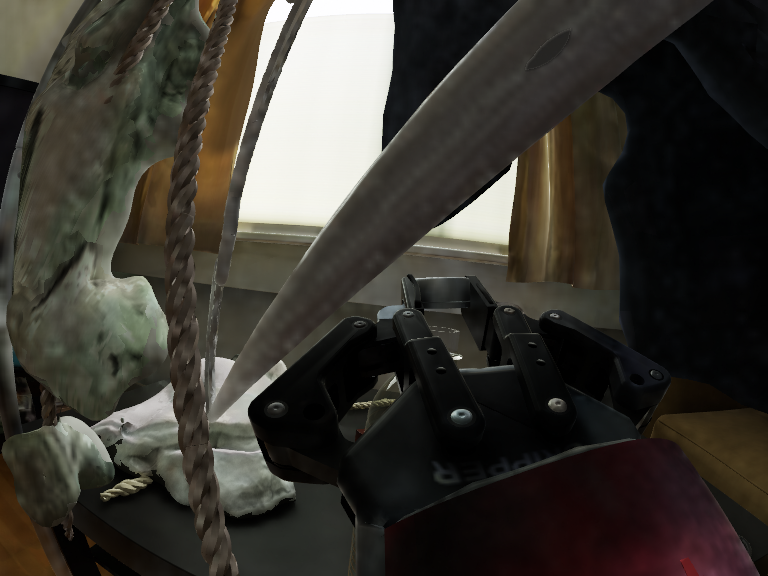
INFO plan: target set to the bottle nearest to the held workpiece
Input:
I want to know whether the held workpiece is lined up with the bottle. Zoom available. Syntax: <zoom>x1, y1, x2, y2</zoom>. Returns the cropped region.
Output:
<zoom>390, 260, 490, 360</zoom>
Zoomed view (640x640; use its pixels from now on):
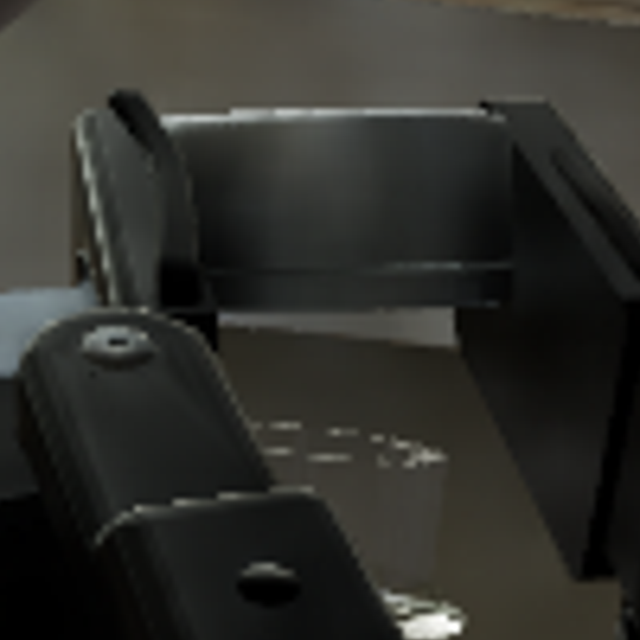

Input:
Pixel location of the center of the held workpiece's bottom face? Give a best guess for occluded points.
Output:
(330, 300)

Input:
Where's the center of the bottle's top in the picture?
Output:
(309, 440)

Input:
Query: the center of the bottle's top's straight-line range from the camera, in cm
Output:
18.1 cm

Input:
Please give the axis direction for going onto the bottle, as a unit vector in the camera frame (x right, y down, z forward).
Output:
[-0.11, 0.99, 0.01]

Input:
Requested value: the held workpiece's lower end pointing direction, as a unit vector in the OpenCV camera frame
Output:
[0.02, 1.00, 0.00]

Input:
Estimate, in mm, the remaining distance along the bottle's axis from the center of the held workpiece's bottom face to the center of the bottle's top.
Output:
12.3 mm

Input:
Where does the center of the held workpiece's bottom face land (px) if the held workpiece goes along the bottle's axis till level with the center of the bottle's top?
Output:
(311, 458)

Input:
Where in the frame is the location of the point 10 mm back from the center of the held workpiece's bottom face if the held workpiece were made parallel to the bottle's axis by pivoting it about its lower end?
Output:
(346, 170)

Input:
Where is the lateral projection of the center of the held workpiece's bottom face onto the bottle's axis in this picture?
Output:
(327, 293)

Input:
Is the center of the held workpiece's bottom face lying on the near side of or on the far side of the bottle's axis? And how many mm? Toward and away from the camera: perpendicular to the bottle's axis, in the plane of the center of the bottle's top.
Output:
Hard to tell from this view: probably between 26.0 mm to the near side and 6.0 mm to the near side. I'd look again from closer, or from another side.

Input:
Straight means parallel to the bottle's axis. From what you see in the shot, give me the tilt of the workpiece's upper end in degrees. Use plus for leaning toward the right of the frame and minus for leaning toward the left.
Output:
-8°

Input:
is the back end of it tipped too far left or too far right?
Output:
left
